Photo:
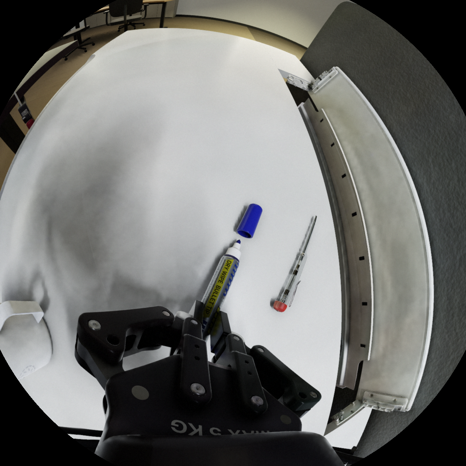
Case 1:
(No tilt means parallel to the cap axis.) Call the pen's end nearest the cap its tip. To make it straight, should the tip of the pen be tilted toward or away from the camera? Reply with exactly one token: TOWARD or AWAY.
TOWARD

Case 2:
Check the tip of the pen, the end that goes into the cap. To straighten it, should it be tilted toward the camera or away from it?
Toward the camera

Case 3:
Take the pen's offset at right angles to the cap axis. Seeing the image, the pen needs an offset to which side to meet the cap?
The right
